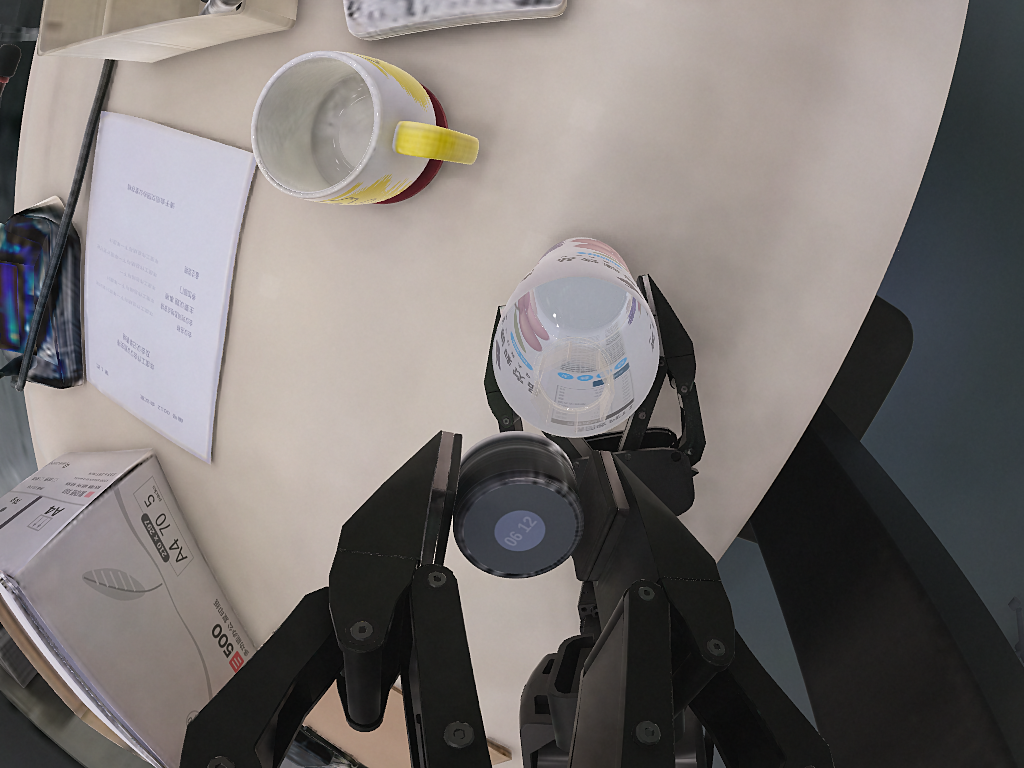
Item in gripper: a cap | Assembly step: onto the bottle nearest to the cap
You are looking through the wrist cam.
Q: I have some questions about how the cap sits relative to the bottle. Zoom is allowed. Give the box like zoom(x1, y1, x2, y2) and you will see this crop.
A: zoom(390, 310, 700, 620)
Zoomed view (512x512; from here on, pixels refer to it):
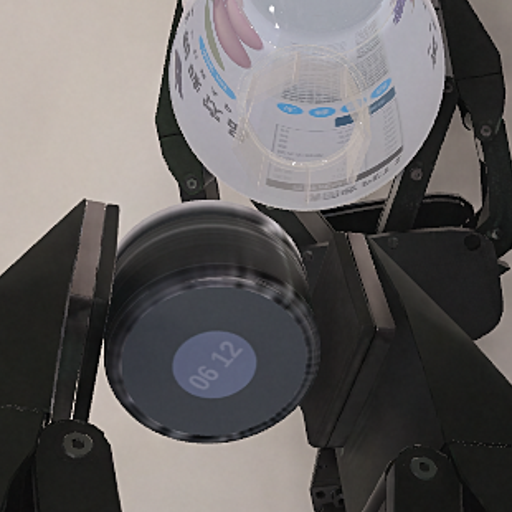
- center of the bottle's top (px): [301, 144]
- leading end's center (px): [204, 290]
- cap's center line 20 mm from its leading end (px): [215, 365]
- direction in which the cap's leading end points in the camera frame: [-0.07, -0.33, 0.94]
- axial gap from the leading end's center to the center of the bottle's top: 36 mm
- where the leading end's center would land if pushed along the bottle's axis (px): [232, 187]
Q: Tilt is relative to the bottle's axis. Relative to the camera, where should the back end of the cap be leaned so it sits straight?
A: Away from the camera
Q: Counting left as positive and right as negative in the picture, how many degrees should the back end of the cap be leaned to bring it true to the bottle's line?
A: 12.0°
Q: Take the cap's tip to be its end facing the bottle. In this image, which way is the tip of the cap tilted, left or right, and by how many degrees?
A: Left, 12.0 degrees
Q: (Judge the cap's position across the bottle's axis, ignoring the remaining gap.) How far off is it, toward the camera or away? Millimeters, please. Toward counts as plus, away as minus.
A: -12 mm
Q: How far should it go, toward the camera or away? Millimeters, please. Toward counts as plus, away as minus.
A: +12 mm
